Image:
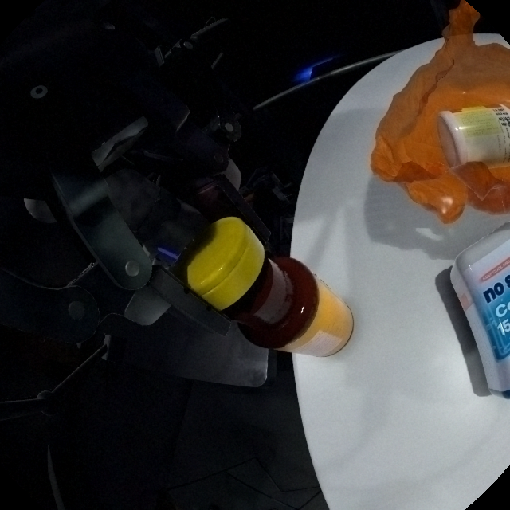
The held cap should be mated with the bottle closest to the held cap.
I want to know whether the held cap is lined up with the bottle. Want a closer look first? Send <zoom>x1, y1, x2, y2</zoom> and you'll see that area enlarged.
<zoom>140, 180, 320, 360</zoom>
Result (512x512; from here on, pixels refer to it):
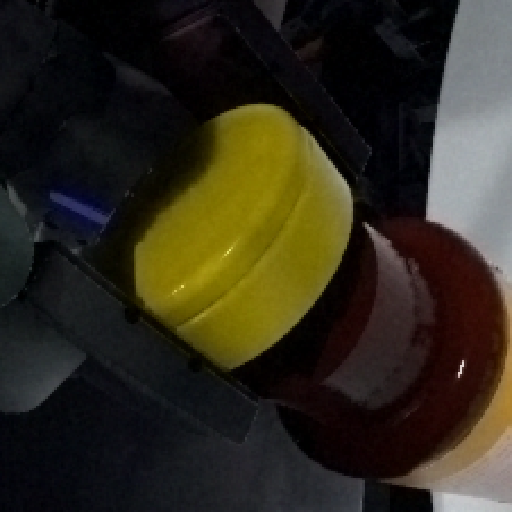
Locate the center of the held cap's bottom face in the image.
[242, 262]
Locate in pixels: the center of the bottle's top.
[289, 296]
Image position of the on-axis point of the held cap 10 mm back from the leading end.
[199, 221]
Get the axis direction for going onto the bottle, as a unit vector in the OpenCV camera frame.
[0.60, 0.43, 0.68]
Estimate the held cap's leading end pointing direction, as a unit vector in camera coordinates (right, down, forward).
[0.56, 0.62, 0.55]
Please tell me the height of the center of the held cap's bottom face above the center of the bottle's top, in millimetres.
8.0
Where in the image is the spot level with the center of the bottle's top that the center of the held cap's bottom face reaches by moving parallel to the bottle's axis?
[276, 281]
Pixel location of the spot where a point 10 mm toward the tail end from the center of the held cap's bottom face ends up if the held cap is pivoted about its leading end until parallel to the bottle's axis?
[194, 235]
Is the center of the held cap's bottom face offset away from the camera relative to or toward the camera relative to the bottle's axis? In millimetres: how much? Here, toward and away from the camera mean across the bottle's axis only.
4.3 mm away
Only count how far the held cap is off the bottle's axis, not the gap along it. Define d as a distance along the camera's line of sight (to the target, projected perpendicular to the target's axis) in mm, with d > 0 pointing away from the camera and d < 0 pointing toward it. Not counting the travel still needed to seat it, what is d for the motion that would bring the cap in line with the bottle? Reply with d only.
-4.3
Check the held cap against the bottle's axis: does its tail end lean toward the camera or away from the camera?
away
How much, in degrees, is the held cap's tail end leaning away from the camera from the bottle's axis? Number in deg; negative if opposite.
+7
